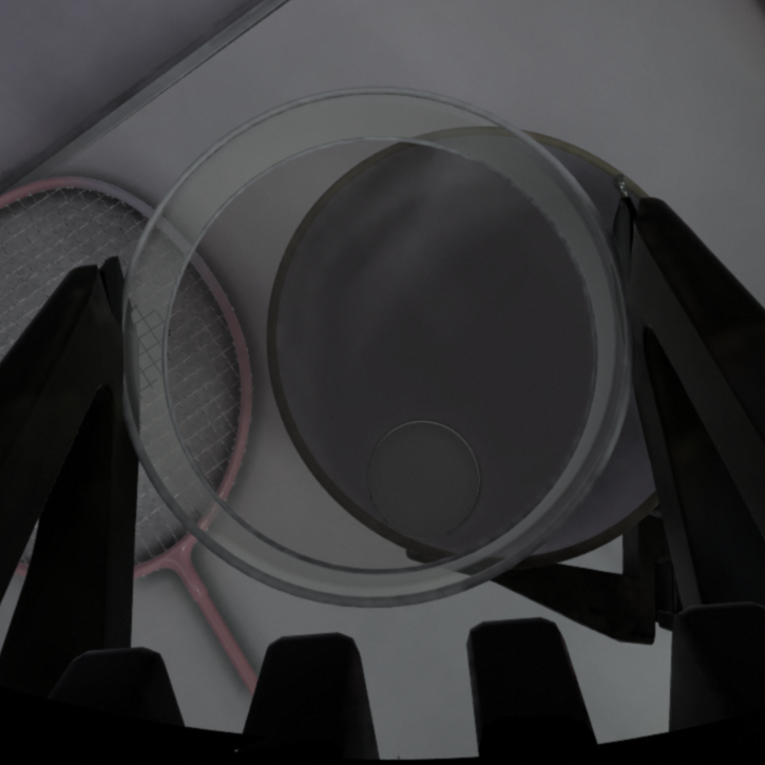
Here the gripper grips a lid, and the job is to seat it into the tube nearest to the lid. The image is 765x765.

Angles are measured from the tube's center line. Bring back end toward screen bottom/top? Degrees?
Toward screen top, 2°
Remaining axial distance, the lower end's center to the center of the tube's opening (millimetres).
Can't tell exactly when looking along the axis: about 0 to 7 mm. A look from the side would help.
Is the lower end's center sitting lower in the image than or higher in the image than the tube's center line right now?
lower
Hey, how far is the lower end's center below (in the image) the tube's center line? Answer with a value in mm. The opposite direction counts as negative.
2
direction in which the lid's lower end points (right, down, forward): [0.11, 0.31, 0.95]
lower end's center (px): (374,339)
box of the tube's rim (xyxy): [276, 133, 706, 558]
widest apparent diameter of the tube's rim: 439 px
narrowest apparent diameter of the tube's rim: 415 px
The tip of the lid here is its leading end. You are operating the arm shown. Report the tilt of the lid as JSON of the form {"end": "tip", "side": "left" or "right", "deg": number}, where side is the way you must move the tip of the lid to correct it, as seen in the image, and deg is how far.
{"end": "tip", "side": "left", "deg": 3}
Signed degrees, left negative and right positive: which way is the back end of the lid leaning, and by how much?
-3°
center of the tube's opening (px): (487,328)
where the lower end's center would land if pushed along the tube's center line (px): (375,346)
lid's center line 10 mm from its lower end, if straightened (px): (372,324)
